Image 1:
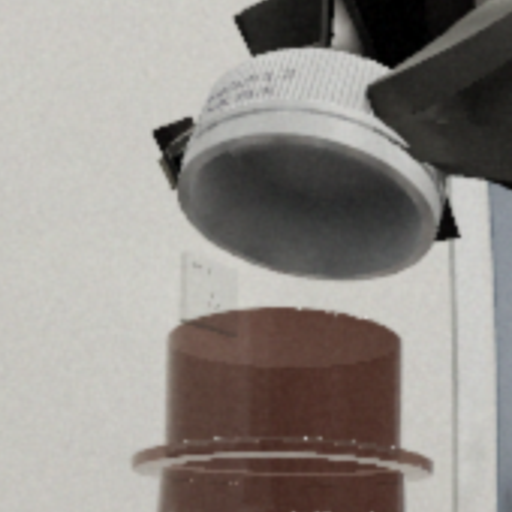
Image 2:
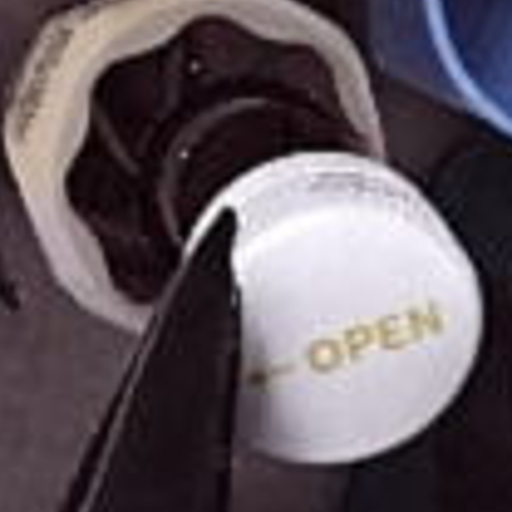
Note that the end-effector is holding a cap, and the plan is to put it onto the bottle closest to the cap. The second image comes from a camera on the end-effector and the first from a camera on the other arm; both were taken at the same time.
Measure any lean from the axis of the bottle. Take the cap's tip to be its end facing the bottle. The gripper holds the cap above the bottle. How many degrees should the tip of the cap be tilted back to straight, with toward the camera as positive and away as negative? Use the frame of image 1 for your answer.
-10.8°

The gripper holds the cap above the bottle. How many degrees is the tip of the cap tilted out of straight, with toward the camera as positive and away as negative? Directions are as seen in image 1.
+10.8°

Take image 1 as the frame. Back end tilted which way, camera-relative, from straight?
Away from the camera.

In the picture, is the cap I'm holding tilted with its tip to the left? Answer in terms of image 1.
Yes

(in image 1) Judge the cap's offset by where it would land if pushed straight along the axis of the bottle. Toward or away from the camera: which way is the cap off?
Away from the camera

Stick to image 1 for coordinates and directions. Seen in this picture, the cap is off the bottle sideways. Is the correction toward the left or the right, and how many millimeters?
Toward the left, 1.9 mm

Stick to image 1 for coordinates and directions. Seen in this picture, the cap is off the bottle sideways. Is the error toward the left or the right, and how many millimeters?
Toward the right, 1.9 mm

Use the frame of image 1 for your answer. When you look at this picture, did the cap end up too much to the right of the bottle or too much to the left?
right
